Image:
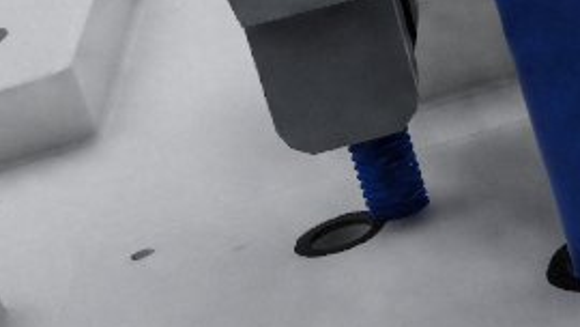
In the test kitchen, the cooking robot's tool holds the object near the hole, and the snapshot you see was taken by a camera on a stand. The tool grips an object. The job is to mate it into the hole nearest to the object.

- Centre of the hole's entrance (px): [340, 233]
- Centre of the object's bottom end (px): [399, 208]
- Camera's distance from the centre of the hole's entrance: 35.8 cm
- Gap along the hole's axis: 1 mm
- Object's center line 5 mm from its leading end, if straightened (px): [388, 174]
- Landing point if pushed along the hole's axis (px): [401, 216]
